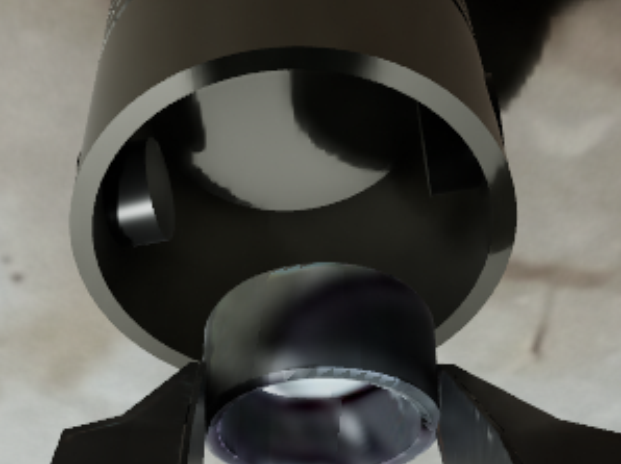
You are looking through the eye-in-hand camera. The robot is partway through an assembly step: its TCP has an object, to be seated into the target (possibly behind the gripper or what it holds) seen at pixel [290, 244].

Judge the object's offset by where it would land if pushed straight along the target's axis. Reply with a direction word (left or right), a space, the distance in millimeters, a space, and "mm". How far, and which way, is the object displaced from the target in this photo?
right 3.2 mm
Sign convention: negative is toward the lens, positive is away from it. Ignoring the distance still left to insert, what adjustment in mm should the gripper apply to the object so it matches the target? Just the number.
-2.7
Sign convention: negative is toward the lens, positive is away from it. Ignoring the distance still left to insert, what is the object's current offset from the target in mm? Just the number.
2.7
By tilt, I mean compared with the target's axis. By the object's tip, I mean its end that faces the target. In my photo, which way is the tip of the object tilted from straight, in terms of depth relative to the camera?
Toward the camera
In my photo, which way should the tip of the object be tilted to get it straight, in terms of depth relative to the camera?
Away from the camera
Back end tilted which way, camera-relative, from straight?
Away from the camera.
